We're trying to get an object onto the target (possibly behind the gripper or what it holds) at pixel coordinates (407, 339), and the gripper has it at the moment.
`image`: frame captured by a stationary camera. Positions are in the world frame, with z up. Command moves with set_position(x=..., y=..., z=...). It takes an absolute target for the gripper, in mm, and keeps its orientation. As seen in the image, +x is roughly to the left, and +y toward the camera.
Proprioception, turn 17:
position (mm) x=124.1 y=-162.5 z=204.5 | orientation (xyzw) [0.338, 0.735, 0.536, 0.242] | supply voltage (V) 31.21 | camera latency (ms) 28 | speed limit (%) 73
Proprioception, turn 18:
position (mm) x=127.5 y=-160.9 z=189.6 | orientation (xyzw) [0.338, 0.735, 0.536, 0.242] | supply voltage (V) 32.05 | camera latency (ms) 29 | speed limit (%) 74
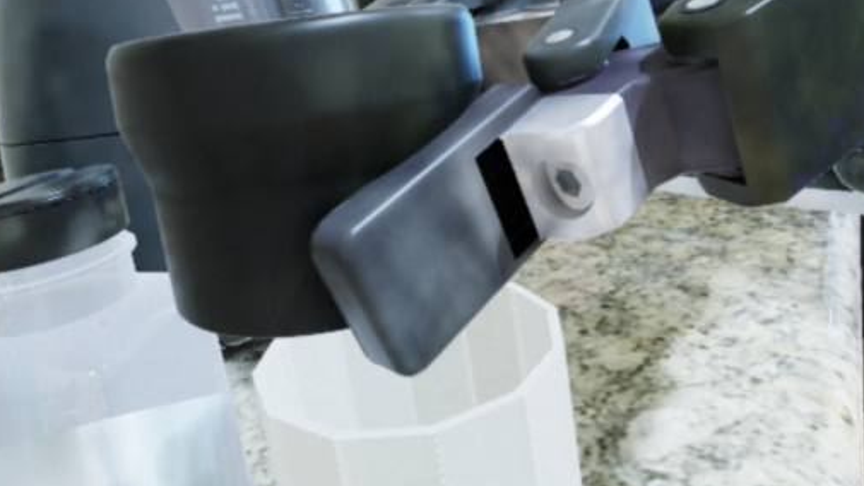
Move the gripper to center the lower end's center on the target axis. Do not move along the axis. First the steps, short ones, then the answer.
Now at x=127.5 y=-160.9 z=189.6
Move by x=-11.7 y=16.7 z=0.0
x: 127.5 - 11.7 = 115.8
y: -160.9 + 16.7 = -144.2
z: 189.6 + 0.0 = 189.6
Answer: set_position(x=115.8, y=-144.2, z=189.6)
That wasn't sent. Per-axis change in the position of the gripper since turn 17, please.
x=3.4 y=1.6 z=-14.9
